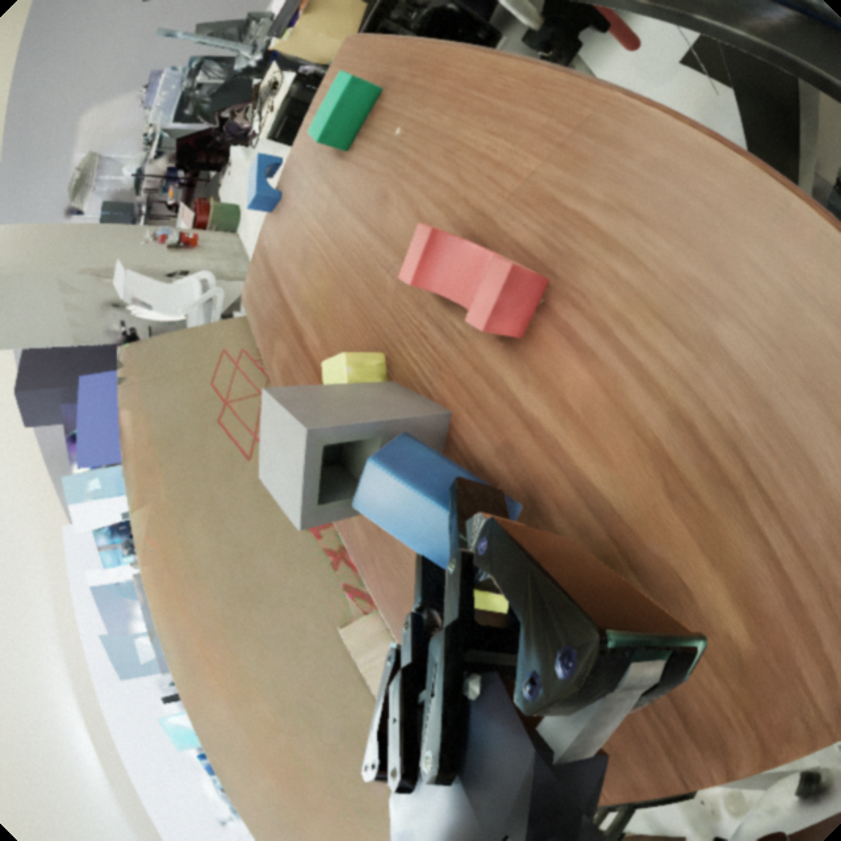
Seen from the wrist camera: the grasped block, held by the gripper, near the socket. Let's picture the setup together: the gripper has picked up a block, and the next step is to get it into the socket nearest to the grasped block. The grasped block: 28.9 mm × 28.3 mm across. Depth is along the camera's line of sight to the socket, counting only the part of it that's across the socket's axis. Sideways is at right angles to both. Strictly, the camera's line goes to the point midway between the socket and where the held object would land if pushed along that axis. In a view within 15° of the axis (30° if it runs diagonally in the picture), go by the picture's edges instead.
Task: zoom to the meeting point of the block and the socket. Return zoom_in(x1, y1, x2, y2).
zoom_in(240, 330, 450, 540)
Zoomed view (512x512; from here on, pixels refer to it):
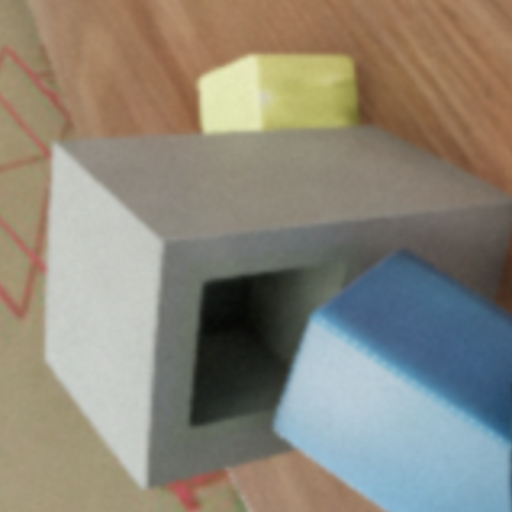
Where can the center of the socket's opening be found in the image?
[268, 344]
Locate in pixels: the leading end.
[335, 335]
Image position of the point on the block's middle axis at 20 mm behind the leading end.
[430, 399]
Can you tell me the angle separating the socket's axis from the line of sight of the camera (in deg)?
44.4 degrees
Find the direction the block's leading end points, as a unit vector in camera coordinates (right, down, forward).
[-0.82, -0.51, 0.25]
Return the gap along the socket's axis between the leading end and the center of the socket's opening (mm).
11.3 mm
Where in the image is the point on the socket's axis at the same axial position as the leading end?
[302, 374]
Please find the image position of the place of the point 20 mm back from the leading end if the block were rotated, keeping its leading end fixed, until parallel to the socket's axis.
[408, 391]
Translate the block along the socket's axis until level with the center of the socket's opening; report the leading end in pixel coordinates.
[299, 306]
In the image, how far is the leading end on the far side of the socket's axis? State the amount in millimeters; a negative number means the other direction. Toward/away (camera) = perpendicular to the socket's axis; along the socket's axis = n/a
+0.1
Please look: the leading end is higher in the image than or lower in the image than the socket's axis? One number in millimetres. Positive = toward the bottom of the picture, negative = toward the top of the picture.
-8.9
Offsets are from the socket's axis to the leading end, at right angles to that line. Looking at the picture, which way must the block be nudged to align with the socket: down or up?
Down
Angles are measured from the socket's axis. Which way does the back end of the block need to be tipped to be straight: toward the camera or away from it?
The back end needs to be tipped toward the camera.
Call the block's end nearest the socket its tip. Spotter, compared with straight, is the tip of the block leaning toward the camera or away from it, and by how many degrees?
Toward the camera, 27.0°
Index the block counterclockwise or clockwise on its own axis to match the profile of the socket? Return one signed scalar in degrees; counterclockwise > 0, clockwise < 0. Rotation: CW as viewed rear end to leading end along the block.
-5.2
